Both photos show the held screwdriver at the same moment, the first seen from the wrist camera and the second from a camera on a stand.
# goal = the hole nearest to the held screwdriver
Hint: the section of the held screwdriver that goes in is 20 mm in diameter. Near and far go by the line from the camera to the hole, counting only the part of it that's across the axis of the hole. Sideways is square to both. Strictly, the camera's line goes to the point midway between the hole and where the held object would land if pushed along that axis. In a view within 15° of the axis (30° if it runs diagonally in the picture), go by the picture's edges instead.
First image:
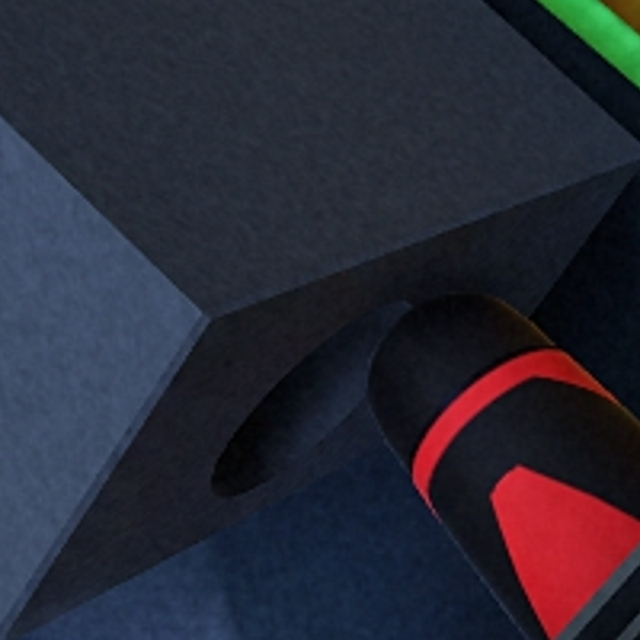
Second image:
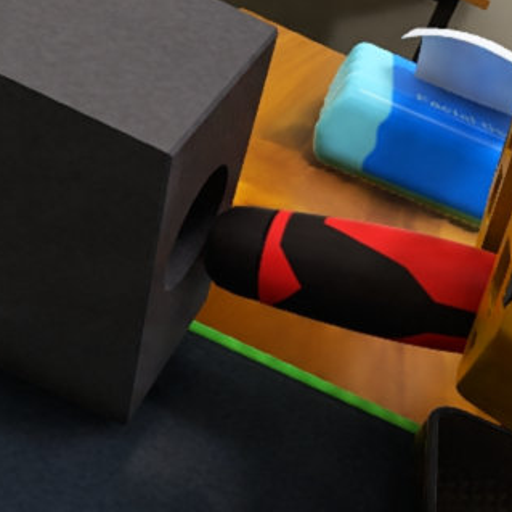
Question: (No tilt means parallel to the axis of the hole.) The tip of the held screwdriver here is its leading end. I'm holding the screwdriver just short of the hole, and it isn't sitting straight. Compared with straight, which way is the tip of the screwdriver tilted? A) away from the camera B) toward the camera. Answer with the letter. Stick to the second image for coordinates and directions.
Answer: A
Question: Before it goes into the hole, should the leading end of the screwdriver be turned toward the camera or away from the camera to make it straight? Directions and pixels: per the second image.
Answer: toward
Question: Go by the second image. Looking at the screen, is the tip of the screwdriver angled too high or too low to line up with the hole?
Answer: Too low
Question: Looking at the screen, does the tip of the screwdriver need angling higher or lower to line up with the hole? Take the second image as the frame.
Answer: Higher
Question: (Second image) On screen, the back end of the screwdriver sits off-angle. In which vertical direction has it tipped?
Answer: Up
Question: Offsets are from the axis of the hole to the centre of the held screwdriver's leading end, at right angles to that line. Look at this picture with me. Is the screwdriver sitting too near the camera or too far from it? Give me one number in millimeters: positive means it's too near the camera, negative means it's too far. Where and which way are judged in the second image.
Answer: -11.3 mm
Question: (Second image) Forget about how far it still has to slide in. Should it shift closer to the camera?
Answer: Yes
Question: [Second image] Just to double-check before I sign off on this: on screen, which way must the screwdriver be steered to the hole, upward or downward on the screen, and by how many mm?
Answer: Upward, 1.5 mm
